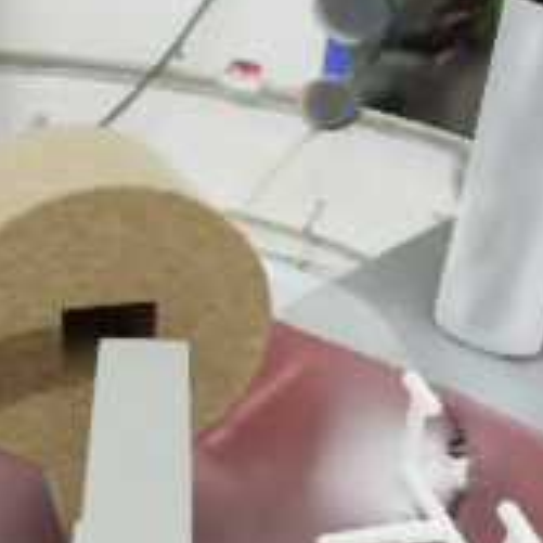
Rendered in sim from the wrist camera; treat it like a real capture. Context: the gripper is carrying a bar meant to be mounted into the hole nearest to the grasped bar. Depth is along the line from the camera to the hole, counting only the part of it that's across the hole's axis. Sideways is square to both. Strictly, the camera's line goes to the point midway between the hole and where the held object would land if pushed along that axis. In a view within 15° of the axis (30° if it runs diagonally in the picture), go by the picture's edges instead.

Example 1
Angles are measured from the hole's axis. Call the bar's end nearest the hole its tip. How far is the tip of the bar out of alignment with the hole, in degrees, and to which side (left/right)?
16 degrees, right

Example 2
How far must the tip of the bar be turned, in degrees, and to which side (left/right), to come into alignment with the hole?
16 degrees, left

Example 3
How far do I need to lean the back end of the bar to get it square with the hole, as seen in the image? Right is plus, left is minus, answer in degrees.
16°

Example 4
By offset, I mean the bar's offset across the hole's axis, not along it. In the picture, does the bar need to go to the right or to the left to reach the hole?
It needs to go to the left.

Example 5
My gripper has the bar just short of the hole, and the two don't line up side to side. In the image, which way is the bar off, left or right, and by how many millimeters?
Right, 2.9 mm
